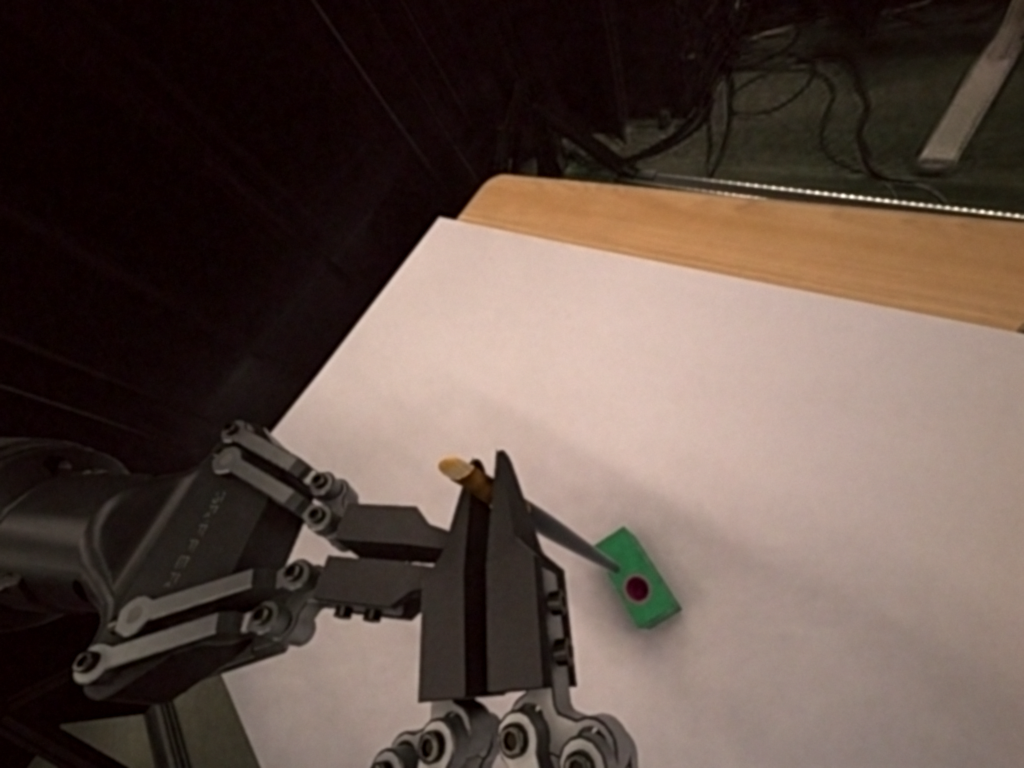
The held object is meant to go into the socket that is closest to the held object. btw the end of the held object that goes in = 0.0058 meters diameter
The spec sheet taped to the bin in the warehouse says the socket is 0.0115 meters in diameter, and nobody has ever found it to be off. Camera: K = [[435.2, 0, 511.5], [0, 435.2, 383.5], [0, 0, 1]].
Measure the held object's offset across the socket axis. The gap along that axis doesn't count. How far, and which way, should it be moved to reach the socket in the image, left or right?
4.8 mm right

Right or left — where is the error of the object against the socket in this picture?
Left

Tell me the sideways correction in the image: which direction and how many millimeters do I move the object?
Right, 4.8 mm

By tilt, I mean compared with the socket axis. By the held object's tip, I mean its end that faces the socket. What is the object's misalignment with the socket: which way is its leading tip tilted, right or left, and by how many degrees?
Right, 2 degrees

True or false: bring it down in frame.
True

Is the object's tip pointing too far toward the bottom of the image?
Yes

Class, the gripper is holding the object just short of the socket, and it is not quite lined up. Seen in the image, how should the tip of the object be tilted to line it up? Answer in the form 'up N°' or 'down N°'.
up 3°

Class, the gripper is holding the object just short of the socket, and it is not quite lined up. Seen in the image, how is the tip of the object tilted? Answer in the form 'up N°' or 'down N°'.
down 3°
